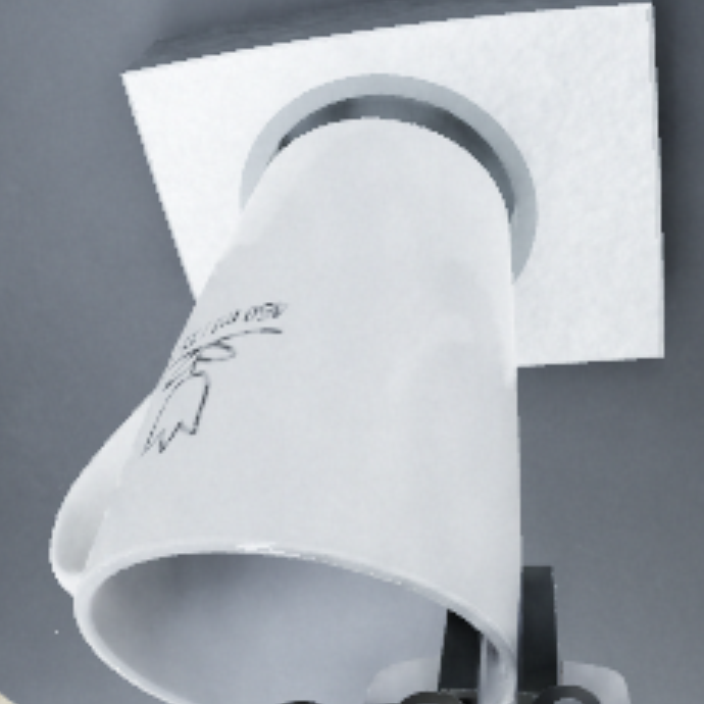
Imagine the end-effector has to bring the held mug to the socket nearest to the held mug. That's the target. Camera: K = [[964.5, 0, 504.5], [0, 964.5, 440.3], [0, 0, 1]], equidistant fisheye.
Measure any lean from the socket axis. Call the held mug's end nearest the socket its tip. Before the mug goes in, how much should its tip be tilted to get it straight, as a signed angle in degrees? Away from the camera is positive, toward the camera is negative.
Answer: +9°
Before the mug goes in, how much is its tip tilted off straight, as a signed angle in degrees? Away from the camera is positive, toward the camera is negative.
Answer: -9°
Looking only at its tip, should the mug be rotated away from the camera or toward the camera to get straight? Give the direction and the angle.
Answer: Away from the camera, 9°
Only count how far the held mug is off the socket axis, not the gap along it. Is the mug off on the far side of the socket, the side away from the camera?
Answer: No
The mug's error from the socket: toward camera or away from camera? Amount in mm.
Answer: Toward camera, 3.9 mm.
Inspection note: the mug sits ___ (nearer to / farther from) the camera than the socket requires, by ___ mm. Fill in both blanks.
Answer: Nearer to, 3.9 mm
